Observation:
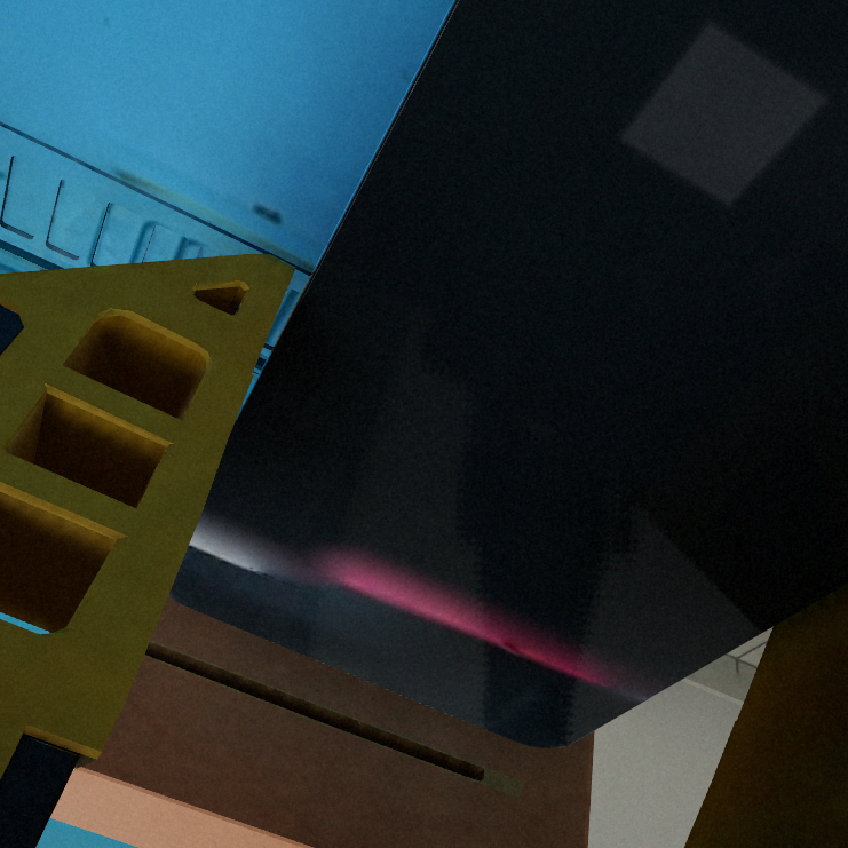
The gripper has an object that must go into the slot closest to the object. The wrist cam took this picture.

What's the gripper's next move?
Move the object 6.9 mm right and 7.0 mm toward the top of the picture. Then guide it straight in.

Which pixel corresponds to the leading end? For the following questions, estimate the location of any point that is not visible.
[359, 674]

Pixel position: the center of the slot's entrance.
[319, 713]

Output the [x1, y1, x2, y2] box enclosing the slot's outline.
[141, 642, 483, 777]

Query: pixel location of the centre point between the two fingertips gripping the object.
[583, 437]

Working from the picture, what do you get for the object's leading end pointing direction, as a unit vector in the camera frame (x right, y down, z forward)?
[-0.43, 0.57, 0.70]
